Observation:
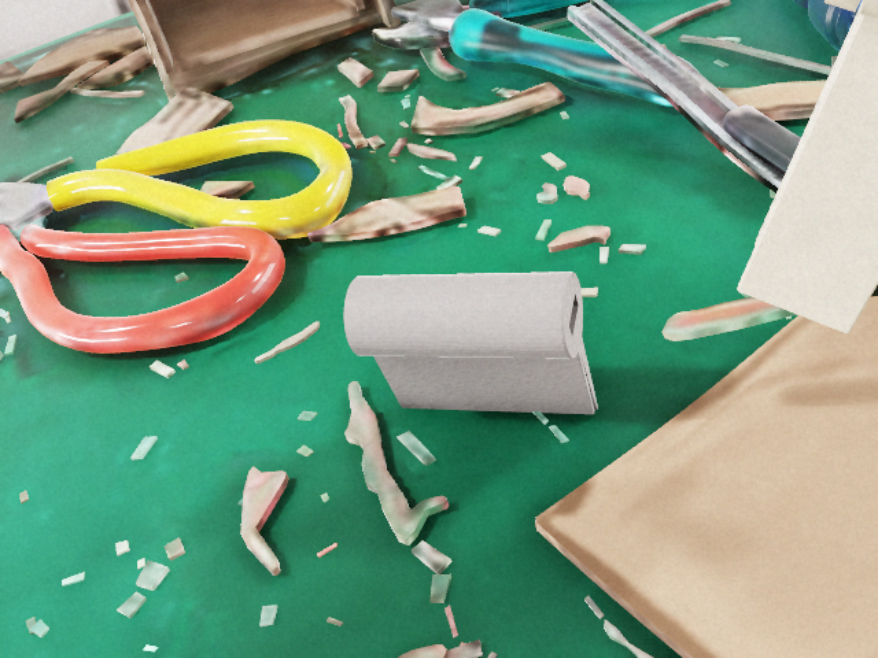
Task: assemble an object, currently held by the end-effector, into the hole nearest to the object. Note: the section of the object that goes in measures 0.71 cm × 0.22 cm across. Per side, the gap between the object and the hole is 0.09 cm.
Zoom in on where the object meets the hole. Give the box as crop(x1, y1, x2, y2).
crop(440, 190, 740, 490)
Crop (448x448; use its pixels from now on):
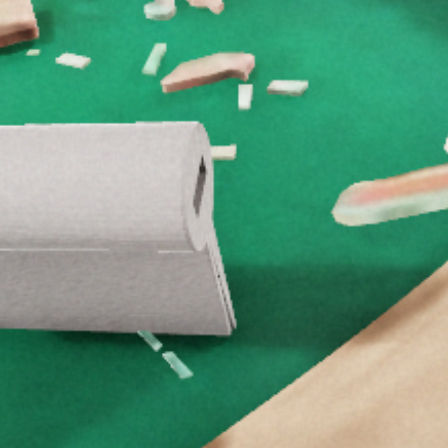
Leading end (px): (334, 210)
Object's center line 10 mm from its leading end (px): (408, 193)
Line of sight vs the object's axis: 74.8°
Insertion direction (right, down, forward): [-0.94, 0.00, 0.35]
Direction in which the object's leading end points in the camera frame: [-0.86, 0.22, 0.46]
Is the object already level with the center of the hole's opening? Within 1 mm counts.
No
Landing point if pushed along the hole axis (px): (203, 210)
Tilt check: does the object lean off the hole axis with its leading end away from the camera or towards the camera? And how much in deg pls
7.8° away
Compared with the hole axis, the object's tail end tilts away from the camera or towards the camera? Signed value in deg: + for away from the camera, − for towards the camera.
-7.8
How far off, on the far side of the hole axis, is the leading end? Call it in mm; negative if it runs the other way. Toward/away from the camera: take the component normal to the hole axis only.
2.1
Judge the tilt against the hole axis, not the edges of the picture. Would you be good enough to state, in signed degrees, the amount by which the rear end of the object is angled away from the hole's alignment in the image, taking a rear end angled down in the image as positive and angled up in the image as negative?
-12.6°
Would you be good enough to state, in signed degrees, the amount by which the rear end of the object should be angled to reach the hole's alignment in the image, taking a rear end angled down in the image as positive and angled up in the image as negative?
+12.6°
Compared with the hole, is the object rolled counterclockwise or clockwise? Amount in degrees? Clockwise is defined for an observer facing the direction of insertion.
9.4° clockwise
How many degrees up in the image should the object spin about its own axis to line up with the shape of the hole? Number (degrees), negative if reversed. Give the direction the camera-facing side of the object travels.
-9.4
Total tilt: 14.8°
